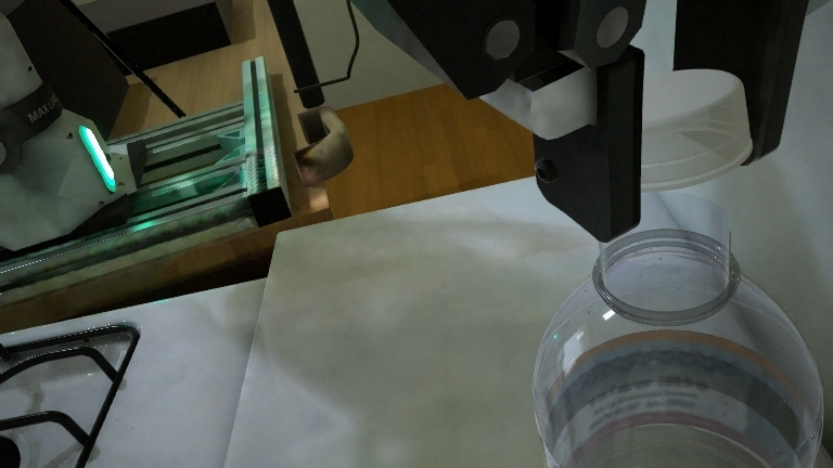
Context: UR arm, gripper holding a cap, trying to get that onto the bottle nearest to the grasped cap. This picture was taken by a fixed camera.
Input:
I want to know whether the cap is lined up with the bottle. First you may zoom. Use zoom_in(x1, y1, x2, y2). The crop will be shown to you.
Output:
zoom_in(473, 0, 833, 360)
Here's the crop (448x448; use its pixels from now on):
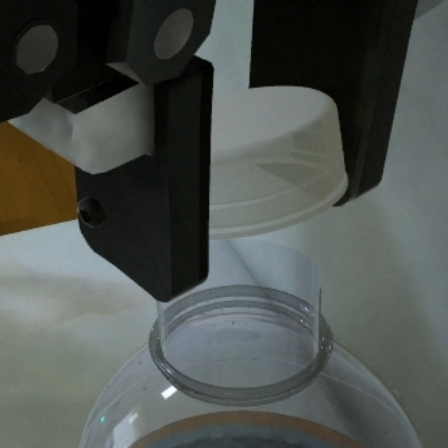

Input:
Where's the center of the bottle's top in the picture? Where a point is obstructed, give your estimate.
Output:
(236, 333)

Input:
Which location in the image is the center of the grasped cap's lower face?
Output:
(241, 196)

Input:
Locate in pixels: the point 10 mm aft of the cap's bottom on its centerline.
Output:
(231, 133)

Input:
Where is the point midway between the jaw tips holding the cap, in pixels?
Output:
(227, 222)

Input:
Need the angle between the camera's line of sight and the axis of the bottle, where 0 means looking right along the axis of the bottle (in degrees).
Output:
51 deg

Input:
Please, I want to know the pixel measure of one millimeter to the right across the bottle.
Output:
6.4

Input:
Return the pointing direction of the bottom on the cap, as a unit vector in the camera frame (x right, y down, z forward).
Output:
[0.29, 0.87, 0.41]

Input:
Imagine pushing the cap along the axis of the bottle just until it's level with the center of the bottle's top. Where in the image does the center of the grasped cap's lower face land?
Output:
(245, 329)

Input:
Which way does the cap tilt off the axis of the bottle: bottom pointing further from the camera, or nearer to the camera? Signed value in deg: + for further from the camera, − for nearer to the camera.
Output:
-8

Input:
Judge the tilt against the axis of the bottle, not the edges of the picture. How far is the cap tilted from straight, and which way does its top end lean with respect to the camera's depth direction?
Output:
8 degrees, top end away from the camera

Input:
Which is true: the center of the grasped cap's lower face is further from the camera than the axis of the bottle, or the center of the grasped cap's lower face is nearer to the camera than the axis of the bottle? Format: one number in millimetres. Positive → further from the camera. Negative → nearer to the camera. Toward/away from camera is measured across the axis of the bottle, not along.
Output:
+1

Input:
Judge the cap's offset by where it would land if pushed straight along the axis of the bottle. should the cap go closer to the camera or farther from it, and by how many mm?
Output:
closer to the camera, 1 mm

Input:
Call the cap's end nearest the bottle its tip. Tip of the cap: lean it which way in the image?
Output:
Left

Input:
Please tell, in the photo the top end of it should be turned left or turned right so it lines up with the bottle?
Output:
right
